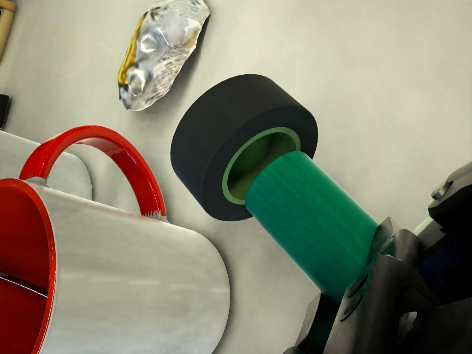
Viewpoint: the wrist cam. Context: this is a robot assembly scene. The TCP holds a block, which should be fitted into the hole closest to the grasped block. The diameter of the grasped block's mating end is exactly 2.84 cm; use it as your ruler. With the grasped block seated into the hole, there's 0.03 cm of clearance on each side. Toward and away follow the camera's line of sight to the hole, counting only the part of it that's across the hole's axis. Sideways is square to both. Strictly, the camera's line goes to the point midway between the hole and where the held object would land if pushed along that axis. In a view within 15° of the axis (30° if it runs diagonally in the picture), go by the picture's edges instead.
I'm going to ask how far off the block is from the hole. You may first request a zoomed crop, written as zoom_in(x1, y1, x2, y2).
zoom_in(160, 120, 380, 340)
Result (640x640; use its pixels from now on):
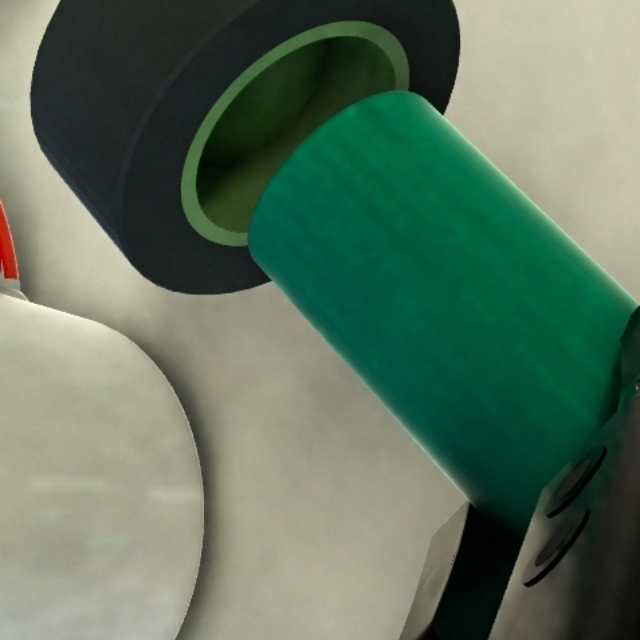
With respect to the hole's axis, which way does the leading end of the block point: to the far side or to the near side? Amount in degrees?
7° to the near side
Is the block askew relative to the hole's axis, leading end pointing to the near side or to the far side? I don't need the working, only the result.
Near side
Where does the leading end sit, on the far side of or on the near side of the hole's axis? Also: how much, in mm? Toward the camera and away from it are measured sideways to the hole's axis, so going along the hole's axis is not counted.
6.1 mm to the far side
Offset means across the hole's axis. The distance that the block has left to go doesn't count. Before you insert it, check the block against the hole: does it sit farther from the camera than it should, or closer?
Farther
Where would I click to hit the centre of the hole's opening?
(298, 137)
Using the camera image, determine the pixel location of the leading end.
(337, 178)
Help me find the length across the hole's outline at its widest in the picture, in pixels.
243
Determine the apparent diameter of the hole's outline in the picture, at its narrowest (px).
139
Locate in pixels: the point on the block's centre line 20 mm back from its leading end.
(445, 291)
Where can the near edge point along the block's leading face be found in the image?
(299, 139)
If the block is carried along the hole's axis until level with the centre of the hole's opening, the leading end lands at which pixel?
(318, 158)
